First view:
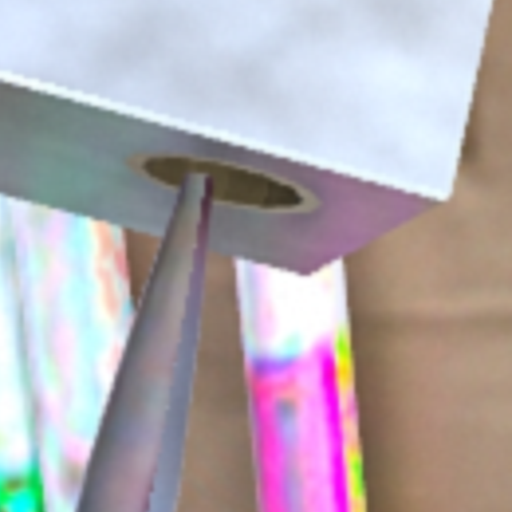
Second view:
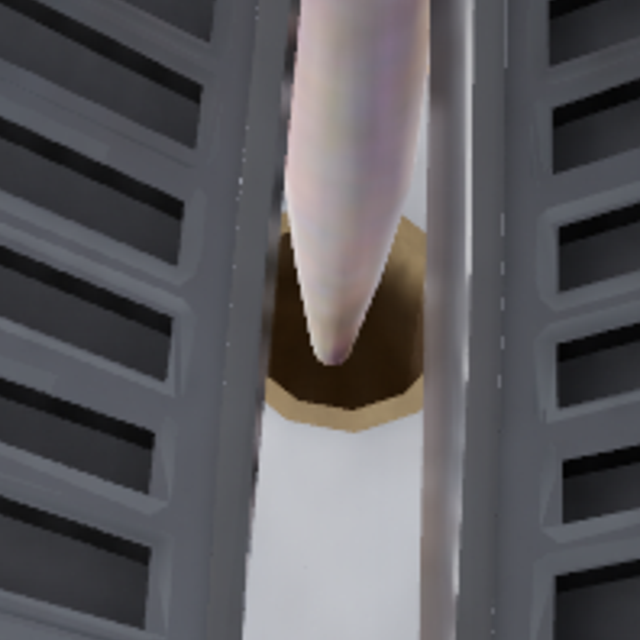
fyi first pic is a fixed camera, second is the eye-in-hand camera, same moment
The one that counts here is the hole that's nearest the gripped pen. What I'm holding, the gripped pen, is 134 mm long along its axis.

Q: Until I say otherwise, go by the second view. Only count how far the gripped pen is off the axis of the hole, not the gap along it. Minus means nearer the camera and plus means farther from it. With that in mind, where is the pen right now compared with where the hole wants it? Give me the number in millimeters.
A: -2.4 mm
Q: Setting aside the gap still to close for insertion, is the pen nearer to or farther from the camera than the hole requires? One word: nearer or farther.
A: nearer
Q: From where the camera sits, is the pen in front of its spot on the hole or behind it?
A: in front
